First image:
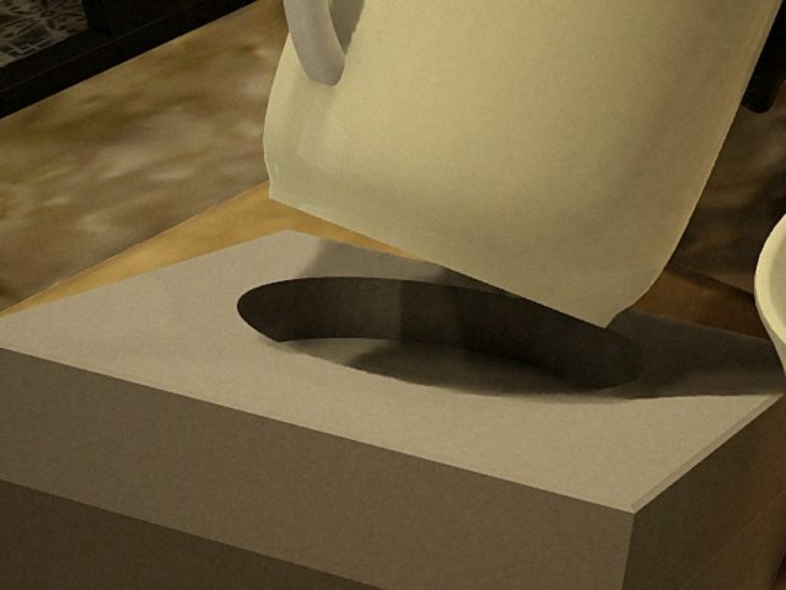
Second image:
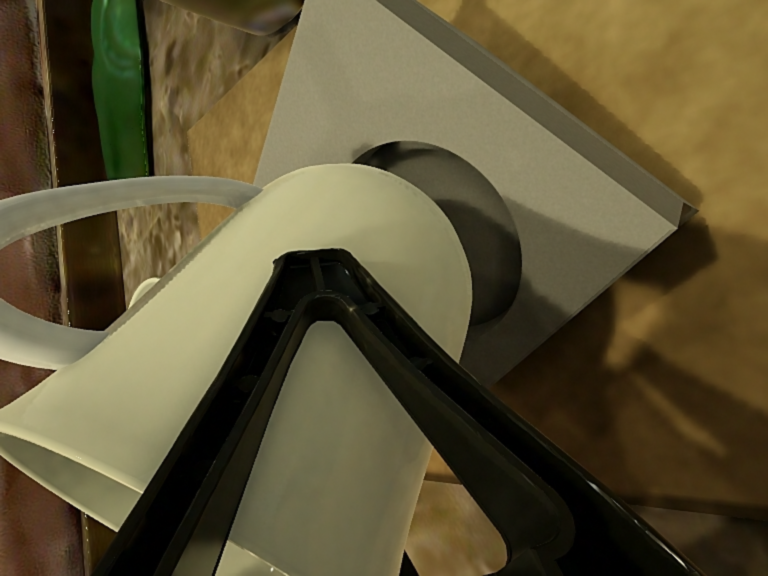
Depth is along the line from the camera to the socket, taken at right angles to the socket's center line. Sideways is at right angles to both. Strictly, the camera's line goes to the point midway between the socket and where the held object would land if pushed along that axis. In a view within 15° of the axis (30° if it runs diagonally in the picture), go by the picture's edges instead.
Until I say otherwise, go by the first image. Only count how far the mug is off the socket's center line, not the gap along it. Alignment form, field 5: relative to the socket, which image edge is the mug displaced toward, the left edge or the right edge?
Left edge

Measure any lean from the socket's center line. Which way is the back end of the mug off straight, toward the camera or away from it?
Away from the camera, by 12°.

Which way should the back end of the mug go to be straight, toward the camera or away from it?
Toward the camera, by 12°.

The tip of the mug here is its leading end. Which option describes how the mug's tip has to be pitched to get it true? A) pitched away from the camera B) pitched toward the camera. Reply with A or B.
A

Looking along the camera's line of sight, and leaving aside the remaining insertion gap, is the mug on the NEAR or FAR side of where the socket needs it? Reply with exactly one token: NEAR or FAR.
NEAR

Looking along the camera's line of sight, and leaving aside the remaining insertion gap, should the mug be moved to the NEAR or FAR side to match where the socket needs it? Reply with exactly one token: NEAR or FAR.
FAR

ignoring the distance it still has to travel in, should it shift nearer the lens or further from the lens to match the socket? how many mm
further from the lens, 9.6 mm

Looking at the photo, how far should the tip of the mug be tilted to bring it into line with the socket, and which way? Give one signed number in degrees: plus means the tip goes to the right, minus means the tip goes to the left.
13°
